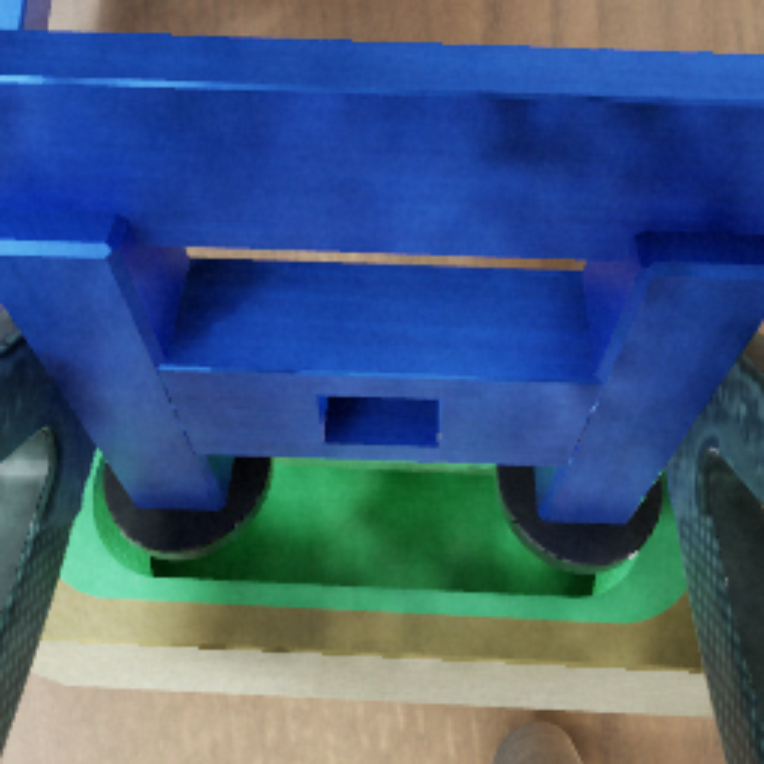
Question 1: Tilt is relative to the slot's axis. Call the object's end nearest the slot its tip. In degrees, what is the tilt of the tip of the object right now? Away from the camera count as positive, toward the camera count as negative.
-3°

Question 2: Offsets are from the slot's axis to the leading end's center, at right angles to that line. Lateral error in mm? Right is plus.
1.8 mm

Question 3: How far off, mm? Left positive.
-1.8 mm
